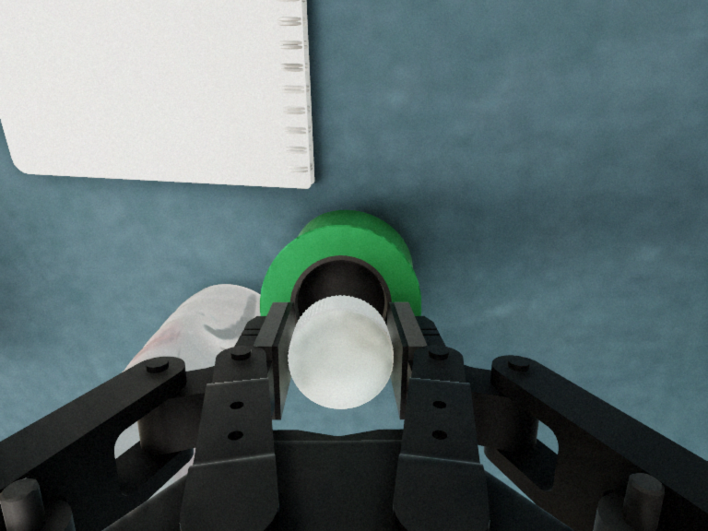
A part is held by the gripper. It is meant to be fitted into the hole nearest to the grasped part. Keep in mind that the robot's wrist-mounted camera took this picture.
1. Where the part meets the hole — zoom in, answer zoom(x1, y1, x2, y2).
zoom(260, 190, 510, 440)
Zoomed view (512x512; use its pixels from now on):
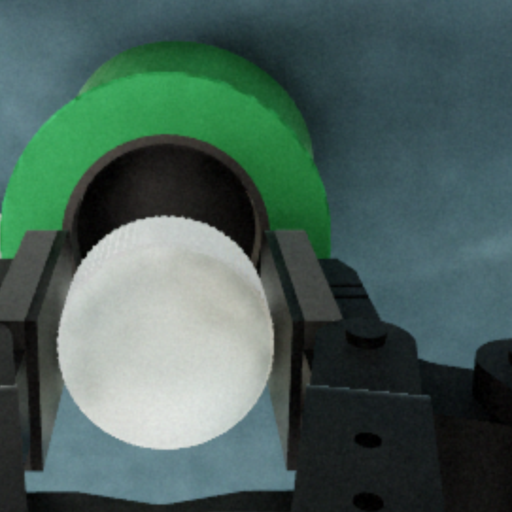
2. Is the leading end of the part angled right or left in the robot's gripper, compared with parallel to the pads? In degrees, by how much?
Left, 0.1°
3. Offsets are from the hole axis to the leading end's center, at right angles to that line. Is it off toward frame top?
No
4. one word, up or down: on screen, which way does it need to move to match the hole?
up
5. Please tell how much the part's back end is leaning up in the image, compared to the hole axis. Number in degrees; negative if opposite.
-4.7
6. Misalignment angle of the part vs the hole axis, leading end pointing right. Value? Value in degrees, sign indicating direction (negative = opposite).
-0.2
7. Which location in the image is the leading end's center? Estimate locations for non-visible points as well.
(166, 312)
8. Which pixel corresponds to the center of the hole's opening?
(166, 238)
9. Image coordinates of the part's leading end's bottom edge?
(166, 406)
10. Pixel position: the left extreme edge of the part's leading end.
(67, 312)
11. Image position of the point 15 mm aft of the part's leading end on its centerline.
(166, 343)
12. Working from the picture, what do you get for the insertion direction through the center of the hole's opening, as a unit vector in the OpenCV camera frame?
[-0.02, -0.07, 1.00]
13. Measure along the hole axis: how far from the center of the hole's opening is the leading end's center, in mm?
Unclear when looking along the axis: roughly 15 to 34 mm. A side view would help.
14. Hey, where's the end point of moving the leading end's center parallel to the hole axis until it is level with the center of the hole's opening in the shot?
(167, 289)
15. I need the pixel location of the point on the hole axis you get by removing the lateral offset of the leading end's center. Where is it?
(165, 256)
